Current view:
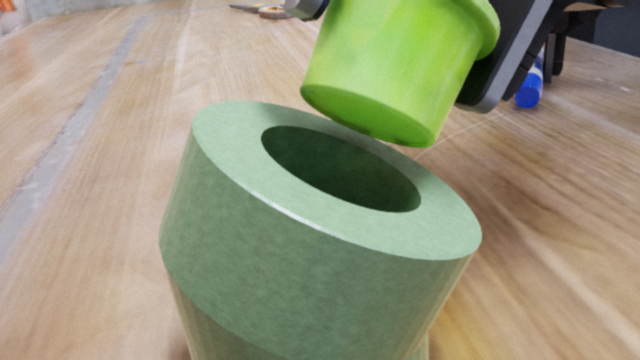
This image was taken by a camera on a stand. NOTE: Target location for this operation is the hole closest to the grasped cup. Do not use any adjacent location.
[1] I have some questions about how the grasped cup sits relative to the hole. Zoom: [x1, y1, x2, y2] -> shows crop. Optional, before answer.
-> [220, 0, 550, 330]
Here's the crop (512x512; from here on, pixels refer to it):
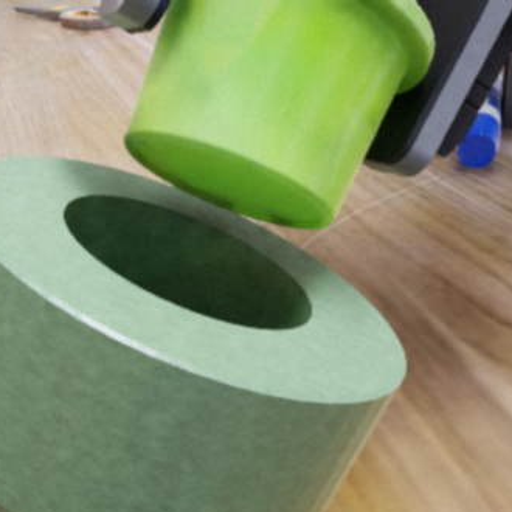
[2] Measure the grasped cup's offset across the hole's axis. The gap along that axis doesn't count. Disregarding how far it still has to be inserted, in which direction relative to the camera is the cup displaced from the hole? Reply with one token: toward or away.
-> away
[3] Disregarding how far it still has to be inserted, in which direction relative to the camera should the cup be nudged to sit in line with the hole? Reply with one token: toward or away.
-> toward
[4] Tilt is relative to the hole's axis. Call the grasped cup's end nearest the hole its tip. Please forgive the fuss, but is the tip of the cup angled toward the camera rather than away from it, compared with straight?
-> Yes
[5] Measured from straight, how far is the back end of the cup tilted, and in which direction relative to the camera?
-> 27°, away from the camera
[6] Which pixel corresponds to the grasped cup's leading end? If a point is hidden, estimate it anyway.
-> x=225, y=185
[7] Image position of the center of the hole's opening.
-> x=190, y=256
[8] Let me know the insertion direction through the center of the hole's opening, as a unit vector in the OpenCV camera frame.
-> [-0.37, 0.86, 0.36]
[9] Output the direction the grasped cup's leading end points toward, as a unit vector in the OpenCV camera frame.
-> [-0.38, 0.92, -0.10]
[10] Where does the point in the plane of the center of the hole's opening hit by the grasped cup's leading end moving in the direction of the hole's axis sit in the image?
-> x=199, y=245
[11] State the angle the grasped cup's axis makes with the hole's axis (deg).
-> 27
